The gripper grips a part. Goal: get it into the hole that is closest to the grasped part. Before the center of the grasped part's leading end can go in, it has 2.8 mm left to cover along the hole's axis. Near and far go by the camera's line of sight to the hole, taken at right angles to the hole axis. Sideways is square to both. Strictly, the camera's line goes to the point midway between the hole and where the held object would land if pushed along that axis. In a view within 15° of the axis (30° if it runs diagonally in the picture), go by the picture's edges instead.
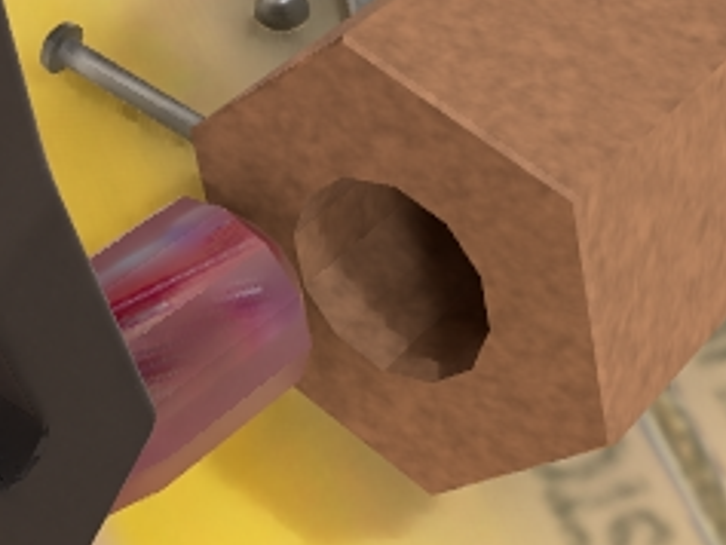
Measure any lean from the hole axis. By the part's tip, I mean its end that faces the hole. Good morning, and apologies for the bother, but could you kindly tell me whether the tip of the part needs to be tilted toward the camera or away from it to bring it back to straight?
Away
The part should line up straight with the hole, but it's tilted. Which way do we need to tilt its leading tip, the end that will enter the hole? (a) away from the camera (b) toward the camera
a
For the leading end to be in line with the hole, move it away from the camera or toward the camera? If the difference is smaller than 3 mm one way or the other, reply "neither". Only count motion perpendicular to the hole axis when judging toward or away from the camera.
toward
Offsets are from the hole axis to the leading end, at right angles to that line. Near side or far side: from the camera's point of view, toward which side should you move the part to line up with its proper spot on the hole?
Near side
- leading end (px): [257, 272]
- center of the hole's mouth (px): [388, 281]
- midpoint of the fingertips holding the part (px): [23, 428]
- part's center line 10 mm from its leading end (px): [183, 327]
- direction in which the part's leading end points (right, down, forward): [0.69, -0.45, 0.56]
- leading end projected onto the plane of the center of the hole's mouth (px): [275, 258]
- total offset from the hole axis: 13.5 mm
